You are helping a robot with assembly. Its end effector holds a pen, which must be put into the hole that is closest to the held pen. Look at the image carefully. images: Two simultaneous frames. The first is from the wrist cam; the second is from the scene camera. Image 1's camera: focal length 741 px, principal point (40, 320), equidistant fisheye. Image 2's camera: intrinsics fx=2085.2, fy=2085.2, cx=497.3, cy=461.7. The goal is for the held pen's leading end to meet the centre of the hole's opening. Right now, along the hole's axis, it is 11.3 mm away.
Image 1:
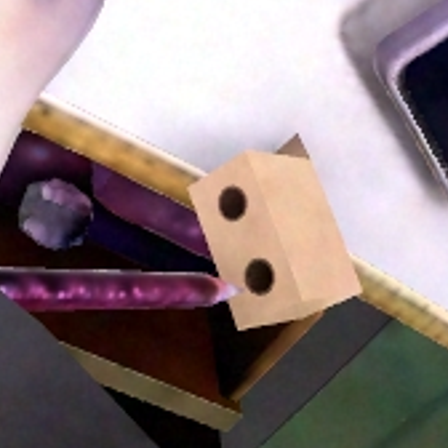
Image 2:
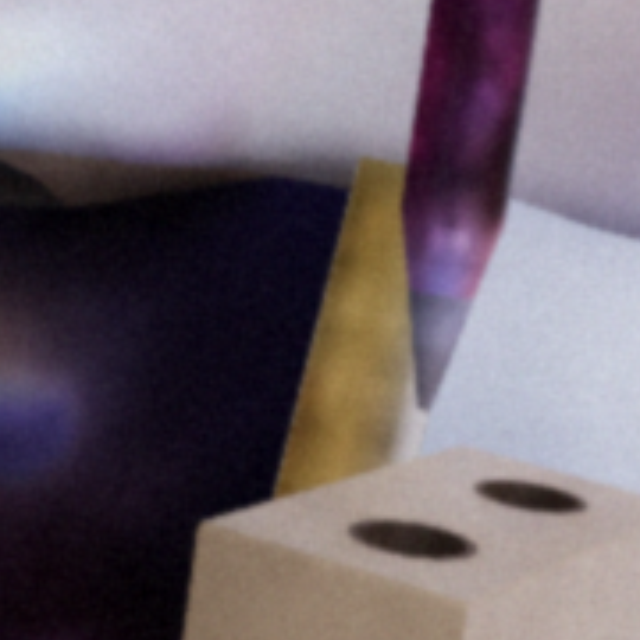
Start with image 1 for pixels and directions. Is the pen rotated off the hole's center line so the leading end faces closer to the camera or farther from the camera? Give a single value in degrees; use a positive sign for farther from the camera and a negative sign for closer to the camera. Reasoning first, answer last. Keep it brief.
Leading end at (243, 290)
50 mm back along its center line: (95, 289)
If it were straight, that would be at (108, 305)
The difference has a component of 12.2 px farther from the camera
At about 3.25 px/mm, that's 12.2 / 3.25 = 3.8 mm
Its rear end leans asin(3.8 / 50) = 4° that way, so its leading end points closer to the camera
=> -4
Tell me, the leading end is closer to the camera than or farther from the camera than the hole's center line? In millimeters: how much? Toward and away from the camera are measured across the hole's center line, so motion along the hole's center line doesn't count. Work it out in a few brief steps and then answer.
Image 1: leading end at (243, 290), hole at (259, 276)
Image 2: leading end at (423, 410), hole at (412, 539)
Let g be the gap along the axis, d the offset away from image 1's camera, and s the offset downward in image 1
s ≈ 3.2 mm
In image 1 it looks 4.6 mm out along the axis: 0.55 g + 0.83 d - 0.01 s = 4.6
In image 2 it looks 9.9 mm out along the axis: 0.96 g + 0.18 d - 0.2 s = 9.9
Solving: g = 11.3 mm, d = -1.9 mm
=> Closer, 1.9 mm
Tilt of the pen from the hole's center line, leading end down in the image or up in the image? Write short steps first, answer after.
Leading end at (243, 290)
50 mm back along its center line: (95, 289)
If it were straight, that would be at (108, 305)
The difference has a component of 17.2 px up in the image
At about 4.67 px/mm, that's 17.2 / 4.67 = 3.7 mm
Its rear end leans asin(3.7 / 50) = 4° that way, so its leading end points down in the image
=> Down
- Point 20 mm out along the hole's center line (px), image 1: (216, 280)
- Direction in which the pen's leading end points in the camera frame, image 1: [0.82, -0.02, 0.57]
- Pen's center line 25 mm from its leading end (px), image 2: (473, 82)
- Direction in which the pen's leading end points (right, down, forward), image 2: [-0.15, 0.98, 0.13]
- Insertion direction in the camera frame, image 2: [-0.16, 0.96, 0.23]
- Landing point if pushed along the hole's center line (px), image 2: (401, 550)
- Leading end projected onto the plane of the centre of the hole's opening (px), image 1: (266, 287)
